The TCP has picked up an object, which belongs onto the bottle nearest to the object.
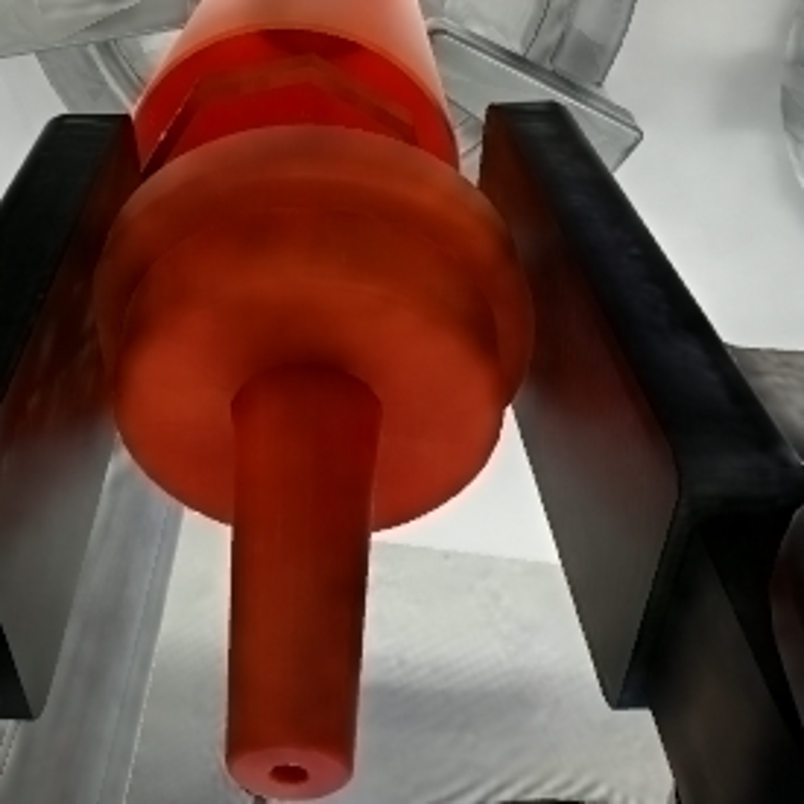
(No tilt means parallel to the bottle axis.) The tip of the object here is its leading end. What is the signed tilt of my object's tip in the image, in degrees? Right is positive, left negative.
-3°
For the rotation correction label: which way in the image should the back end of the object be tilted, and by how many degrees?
Left, 3°
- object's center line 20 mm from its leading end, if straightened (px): (296, 519)
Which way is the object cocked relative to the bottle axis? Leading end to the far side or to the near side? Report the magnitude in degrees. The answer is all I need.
5 degrees to the near side
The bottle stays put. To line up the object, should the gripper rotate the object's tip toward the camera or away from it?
Rotate the tip 5° away from the camera.
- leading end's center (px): (308, 297)
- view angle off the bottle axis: 32 degrees
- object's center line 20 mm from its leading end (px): (309, 539)
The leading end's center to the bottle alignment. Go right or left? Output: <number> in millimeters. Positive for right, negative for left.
-2.7
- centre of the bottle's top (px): (286, 204)
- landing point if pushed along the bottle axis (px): (313, 220)
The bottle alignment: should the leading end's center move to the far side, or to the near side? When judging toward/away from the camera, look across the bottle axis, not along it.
near side
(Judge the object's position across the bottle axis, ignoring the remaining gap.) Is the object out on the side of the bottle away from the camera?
Yes
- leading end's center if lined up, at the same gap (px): (277, 279)
